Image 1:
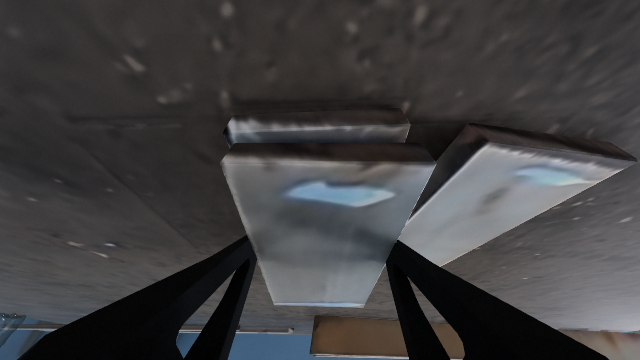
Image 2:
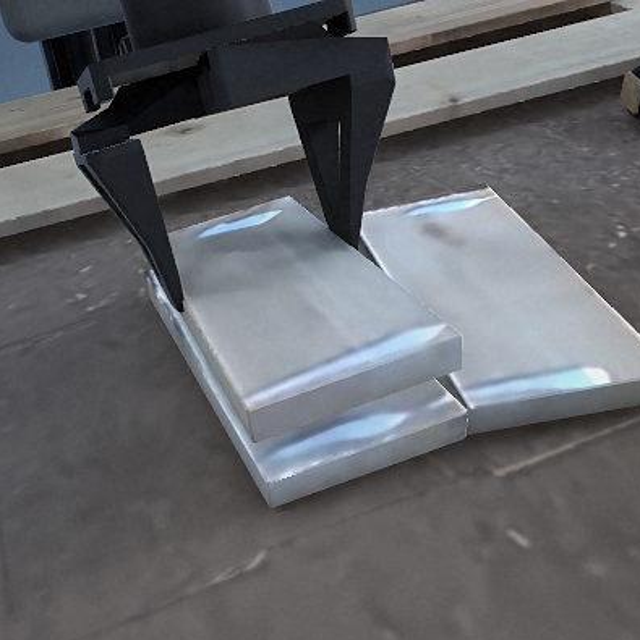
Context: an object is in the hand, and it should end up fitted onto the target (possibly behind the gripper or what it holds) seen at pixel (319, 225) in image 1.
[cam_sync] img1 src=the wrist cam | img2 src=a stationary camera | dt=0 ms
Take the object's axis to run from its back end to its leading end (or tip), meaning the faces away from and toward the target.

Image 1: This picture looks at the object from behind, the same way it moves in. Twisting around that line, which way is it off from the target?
Clockwise.

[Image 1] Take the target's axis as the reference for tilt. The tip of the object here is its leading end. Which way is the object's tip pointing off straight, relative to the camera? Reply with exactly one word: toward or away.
away
